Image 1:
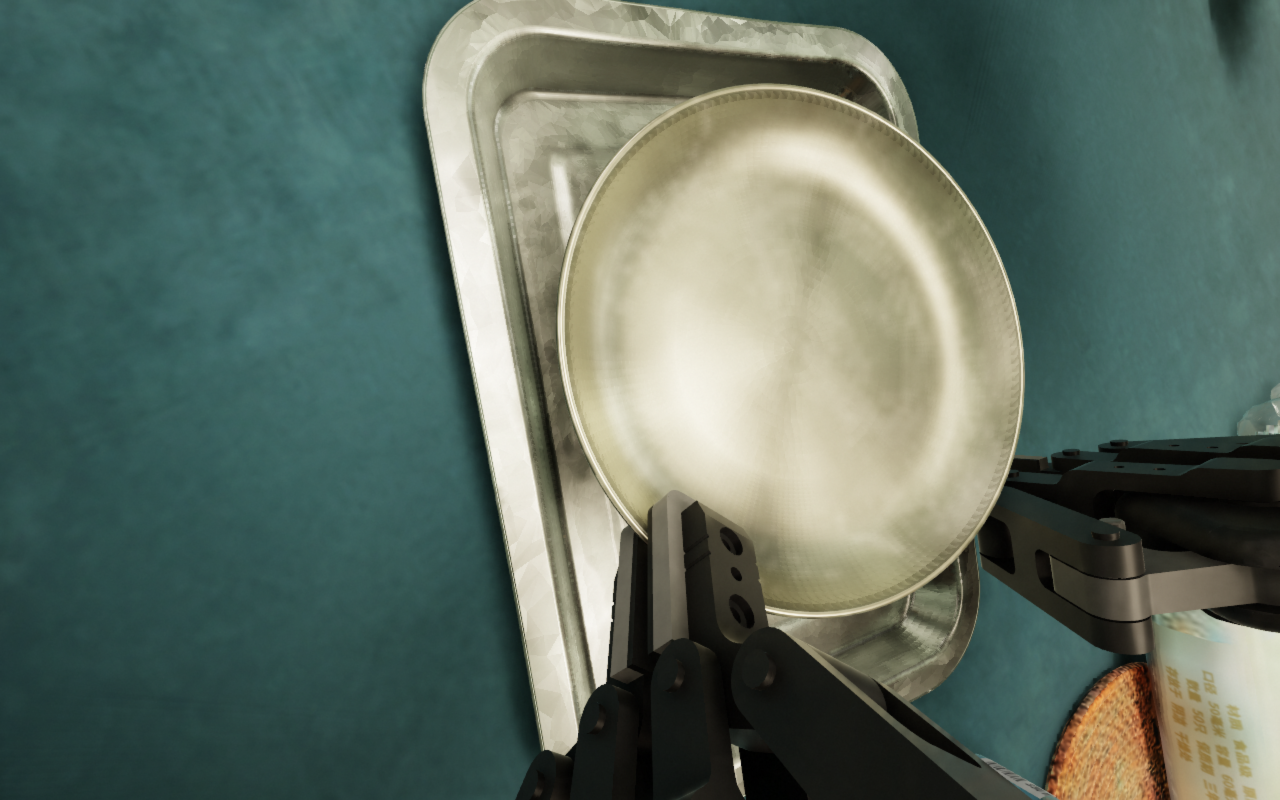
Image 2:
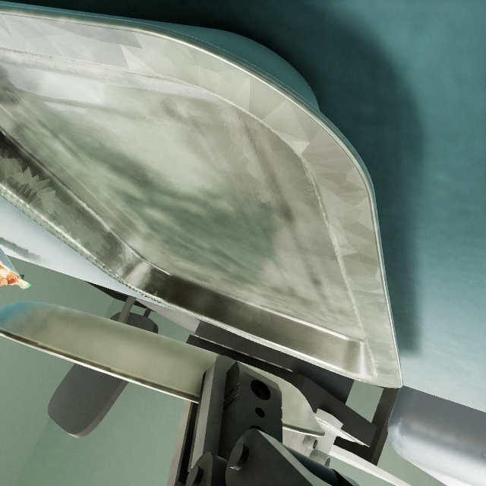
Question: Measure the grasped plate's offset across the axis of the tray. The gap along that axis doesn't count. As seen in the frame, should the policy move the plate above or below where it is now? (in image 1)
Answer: Below

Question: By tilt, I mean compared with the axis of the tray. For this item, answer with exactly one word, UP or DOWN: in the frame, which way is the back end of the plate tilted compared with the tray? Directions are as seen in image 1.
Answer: UP

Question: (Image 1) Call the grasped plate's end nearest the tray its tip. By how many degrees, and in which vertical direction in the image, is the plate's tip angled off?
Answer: 5° down

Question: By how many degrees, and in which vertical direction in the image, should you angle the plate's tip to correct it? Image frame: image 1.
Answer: 5° up

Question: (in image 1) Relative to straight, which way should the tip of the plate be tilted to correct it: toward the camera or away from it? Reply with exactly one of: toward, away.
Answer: toward

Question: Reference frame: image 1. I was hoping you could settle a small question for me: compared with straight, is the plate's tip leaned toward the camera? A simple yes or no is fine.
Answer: No

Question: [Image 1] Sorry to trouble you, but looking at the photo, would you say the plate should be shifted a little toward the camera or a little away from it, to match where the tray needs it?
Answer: away

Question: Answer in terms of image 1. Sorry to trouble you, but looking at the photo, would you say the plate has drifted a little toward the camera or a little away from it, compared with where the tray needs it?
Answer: toward

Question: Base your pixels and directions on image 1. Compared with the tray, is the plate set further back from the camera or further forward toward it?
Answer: Further forward
